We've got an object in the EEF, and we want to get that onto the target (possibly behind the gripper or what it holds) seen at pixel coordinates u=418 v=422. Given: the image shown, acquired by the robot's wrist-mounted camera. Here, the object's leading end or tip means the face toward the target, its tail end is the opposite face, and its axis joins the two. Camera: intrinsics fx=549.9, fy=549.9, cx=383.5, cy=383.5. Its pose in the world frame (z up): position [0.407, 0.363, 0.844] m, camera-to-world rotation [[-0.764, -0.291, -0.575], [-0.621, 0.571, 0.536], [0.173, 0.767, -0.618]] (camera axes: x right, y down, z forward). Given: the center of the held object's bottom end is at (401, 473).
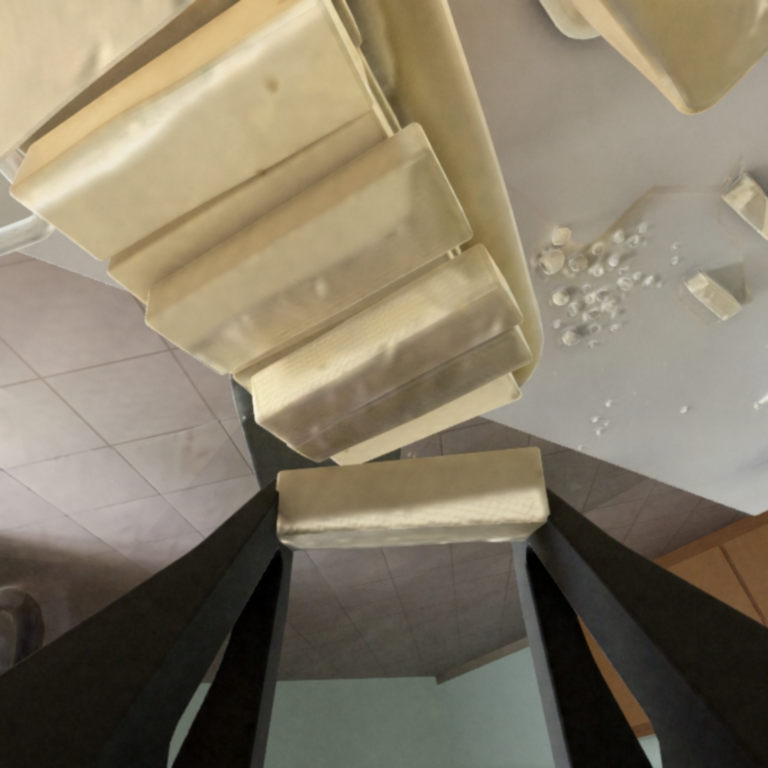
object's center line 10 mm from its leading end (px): (403, 524)
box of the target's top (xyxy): [313, 362, 523, 471]
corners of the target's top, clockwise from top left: (313, 446), (504, 362), (523, 398), (346, 471)
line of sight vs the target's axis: 57°
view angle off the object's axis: 72°
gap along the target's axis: 0.0190 m
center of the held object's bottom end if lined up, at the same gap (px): (436, 494)
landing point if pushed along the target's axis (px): (384, 397)
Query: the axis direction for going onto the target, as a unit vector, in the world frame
[0.00, 0.00, -1.00]
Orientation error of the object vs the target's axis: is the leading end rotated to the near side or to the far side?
near side
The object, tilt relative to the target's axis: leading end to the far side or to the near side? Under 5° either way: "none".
near side
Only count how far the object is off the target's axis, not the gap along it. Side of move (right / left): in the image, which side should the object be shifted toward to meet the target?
Right
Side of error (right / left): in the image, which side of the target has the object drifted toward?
Left
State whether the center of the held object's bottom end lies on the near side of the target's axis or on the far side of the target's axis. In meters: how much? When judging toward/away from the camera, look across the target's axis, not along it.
near side, 0.0125 m
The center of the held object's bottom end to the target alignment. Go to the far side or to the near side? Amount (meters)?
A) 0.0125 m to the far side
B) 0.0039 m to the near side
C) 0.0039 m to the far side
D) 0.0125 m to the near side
A
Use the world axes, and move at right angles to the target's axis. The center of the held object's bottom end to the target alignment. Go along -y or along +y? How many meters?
+y, 0.0038 m
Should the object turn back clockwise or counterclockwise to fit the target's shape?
counterclockwise
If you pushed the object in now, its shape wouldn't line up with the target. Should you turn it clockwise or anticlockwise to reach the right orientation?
Turn it anticlockwise.
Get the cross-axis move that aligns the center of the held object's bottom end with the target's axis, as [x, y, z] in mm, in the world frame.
[-13.3, 3.8, 0.0]
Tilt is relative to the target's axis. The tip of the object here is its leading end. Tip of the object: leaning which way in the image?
Right
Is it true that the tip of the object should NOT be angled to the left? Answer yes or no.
no
